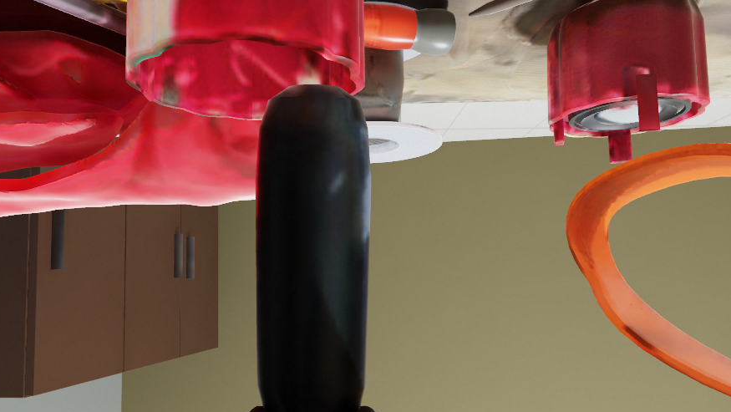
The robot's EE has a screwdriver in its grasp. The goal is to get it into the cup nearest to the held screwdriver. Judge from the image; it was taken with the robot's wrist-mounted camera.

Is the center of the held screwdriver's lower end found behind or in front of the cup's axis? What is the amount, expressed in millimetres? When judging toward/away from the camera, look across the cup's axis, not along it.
In front, 23.5 mm
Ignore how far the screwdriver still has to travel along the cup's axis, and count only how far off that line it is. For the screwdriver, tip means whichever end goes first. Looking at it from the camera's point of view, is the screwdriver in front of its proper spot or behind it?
front
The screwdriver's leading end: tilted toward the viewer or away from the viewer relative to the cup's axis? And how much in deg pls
Toward, 12°
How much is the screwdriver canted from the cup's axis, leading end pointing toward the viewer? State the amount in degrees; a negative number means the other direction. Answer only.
+12
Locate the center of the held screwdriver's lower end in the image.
(314, 87)
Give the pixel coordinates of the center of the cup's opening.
(248, 85)
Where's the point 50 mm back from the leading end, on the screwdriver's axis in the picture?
(313, 361)
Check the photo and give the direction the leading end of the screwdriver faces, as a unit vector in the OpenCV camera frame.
[0.01, -0.99, -0.12]
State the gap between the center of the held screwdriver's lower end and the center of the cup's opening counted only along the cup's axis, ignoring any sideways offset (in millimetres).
8.8 mm
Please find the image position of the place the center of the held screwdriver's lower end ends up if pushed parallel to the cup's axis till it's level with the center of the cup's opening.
(313, 40)
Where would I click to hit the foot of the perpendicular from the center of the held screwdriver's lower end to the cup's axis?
(248, 125)
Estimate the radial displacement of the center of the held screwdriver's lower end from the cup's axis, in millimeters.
26.7 mm
